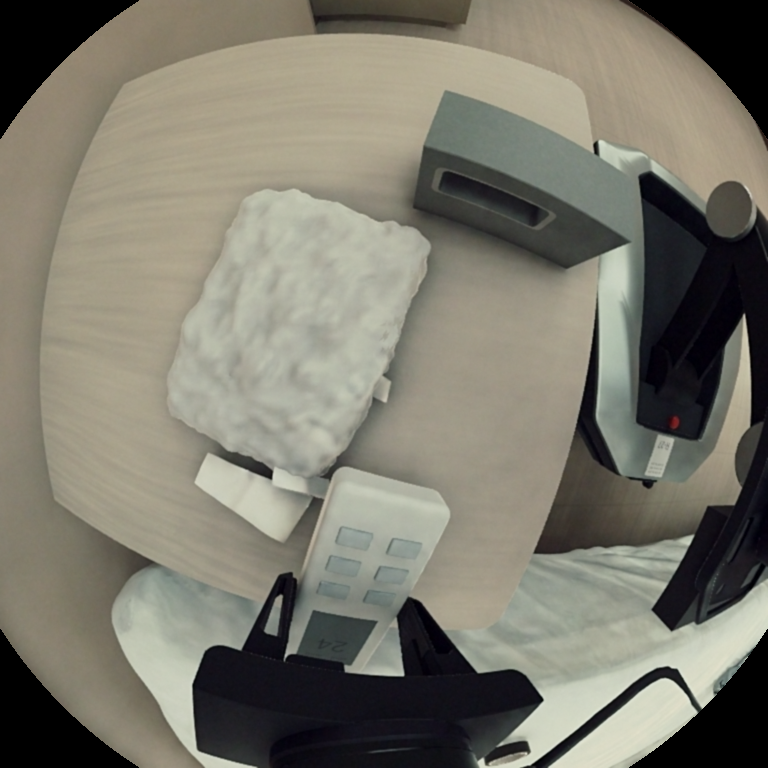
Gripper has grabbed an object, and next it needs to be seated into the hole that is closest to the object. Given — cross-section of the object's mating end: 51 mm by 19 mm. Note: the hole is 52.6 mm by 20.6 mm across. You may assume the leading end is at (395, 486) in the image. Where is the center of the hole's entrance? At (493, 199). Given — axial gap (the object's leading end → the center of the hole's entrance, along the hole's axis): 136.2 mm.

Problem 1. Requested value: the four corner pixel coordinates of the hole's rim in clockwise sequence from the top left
(443, 169), (551, 213), (533, 228), (437, 190)

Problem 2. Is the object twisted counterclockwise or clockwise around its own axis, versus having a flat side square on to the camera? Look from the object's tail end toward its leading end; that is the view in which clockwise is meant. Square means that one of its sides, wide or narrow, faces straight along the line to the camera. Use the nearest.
clockwise

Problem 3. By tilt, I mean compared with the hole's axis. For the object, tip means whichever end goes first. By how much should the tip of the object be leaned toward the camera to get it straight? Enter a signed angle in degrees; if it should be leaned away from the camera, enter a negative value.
1.6°

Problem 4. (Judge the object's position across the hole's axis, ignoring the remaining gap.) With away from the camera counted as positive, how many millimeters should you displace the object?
13.6 mm

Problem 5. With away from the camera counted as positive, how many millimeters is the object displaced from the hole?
-13.6 mm

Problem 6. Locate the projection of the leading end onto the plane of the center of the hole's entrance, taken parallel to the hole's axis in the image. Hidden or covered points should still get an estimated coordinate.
(490, 182)

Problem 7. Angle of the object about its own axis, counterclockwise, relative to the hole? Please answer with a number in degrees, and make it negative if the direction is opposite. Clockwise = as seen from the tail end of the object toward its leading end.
-8.3

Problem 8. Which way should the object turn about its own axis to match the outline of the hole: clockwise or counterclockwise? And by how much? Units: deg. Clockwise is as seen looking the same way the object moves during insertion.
8.3° counterclockwise

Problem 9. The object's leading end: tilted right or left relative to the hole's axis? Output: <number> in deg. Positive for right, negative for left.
1.9

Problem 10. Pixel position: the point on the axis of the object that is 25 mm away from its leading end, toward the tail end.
(376, 533)
